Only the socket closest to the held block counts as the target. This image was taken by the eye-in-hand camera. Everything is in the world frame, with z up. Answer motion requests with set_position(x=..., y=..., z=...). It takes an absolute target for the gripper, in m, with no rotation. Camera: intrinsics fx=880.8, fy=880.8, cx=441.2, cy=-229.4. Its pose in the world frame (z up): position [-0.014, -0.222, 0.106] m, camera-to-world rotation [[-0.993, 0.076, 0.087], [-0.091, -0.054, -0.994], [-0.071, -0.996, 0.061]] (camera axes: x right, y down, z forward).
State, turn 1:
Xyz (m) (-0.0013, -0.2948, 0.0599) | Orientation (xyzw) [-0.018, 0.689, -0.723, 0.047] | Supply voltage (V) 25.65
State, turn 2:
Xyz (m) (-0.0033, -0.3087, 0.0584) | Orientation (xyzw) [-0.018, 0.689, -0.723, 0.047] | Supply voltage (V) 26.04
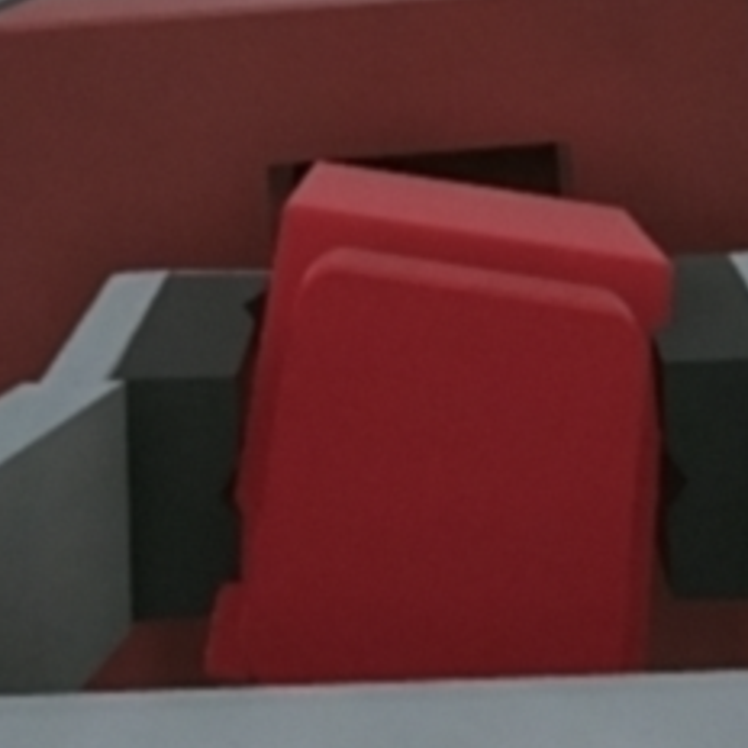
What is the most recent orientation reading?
[-0.018, 0.689, -0.723, 0.047]

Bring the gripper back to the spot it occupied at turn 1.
set_position(x=-0.0013, y=-0.2948, z=0.0599)

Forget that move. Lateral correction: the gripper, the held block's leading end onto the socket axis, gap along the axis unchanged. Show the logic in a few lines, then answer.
Now at (-0.0033, -0.3087, 0.0584)
Move by (0.0017, 0.0002, 0.0011)
x: -0.0033 + 0.0017 = -0.0016
y: -0.3087 + 0.0002 = -0.3085
z: 0.0584 + 0.0011 = 0.0595
Answer: set_position(x=-0.0016, y=-0.3085, z=0.0595)
